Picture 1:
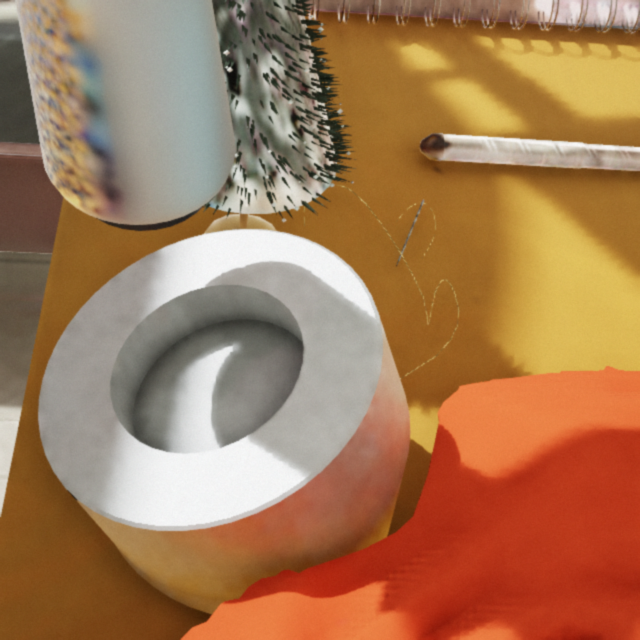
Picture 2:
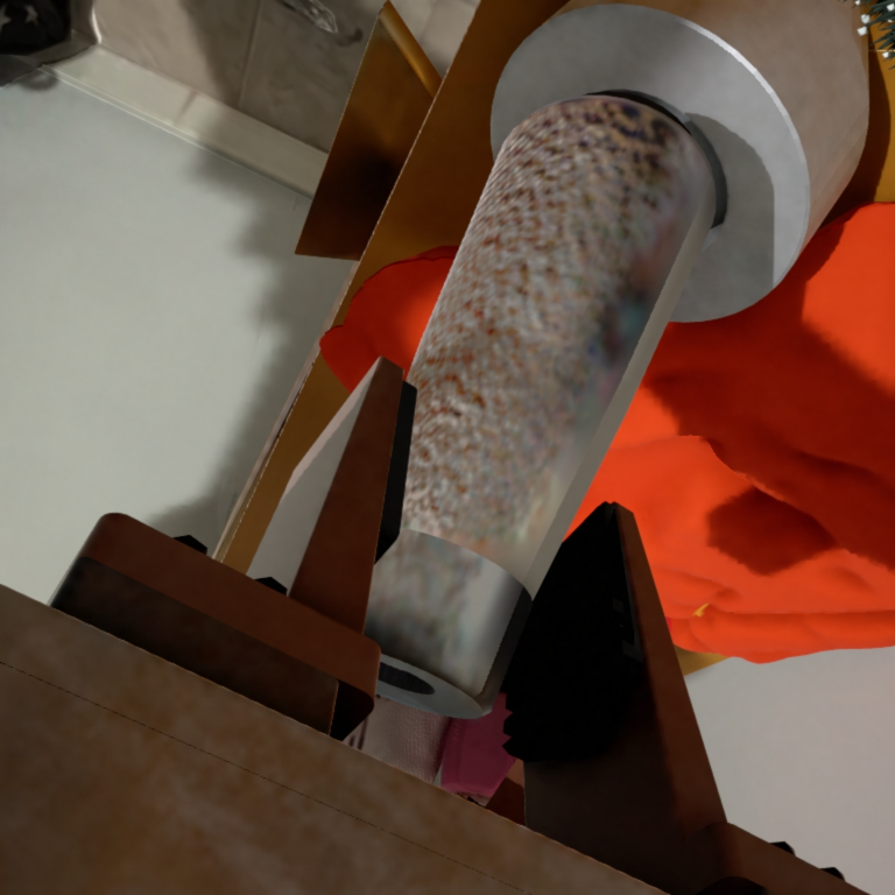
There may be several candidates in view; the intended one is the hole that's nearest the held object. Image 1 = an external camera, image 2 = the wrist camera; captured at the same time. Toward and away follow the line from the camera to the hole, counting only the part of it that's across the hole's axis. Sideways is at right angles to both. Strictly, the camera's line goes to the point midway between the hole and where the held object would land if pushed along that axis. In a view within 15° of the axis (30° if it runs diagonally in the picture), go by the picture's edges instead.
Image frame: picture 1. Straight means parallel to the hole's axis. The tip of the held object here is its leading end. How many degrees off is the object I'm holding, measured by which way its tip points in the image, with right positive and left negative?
-13°
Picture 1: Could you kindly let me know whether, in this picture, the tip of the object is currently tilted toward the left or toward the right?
The tip is tilted toward the left.
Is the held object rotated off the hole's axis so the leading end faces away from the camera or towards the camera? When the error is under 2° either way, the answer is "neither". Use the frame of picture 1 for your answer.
Away
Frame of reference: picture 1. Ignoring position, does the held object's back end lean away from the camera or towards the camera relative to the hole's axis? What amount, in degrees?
Towards, 7°
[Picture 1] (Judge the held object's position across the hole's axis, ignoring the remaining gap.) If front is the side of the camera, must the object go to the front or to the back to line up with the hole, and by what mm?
To the front, 30 mm.
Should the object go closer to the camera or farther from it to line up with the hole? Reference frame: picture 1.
Closer
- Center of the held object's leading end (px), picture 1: (145, 181)
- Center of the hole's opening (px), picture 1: (205, 364)
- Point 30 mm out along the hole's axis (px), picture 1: (161, 287)
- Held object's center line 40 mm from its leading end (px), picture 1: (123, 43)
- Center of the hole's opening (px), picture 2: (634, 183)
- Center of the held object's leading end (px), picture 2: (618, 157)
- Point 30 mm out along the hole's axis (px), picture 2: (572, 252)
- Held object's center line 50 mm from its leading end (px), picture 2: (535, 353)
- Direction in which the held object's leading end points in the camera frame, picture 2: [0.37, -0.82, 0.44]
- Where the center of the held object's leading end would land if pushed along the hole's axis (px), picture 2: (690, 80)
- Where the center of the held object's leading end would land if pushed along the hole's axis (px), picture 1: (190, 267)
